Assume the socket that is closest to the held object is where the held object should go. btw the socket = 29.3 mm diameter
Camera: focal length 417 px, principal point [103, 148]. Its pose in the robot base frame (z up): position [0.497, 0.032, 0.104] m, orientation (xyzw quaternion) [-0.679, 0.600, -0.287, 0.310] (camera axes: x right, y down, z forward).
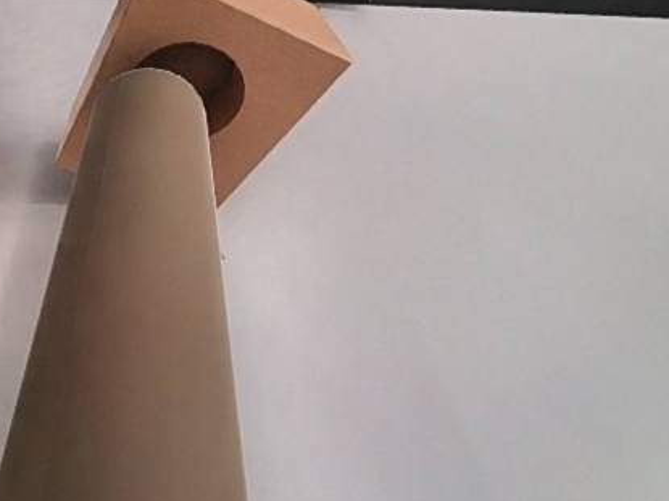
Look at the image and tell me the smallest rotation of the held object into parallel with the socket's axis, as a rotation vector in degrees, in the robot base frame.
[0, -1, 1]
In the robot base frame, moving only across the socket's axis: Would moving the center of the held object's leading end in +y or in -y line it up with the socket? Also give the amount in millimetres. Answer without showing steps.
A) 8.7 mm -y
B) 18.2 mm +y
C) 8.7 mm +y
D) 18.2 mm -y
A
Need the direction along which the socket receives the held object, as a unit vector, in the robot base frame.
[1.00, 0.00, 0.00]
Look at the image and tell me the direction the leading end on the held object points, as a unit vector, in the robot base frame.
[1.00, -0.01, -0.01]
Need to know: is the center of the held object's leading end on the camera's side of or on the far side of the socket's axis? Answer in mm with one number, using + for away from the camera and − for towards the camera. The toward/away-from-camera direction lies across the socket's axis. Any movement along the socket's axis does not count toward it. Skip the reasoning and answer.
-1.4
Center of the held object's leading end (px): [148, 112]
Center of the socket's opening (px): [184, 96]
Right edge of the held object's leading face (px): [202, 112]
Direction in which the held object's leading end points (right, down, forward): [0.13, -0.63, 0.77]
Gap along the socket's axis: 9.0 mm
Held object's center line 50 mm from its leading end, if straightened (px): [137, 309]
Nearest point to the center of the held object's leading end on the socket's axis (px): [185, 117]
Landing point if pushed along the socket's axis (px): [149, 92]
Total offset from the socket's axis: 8.7 mm
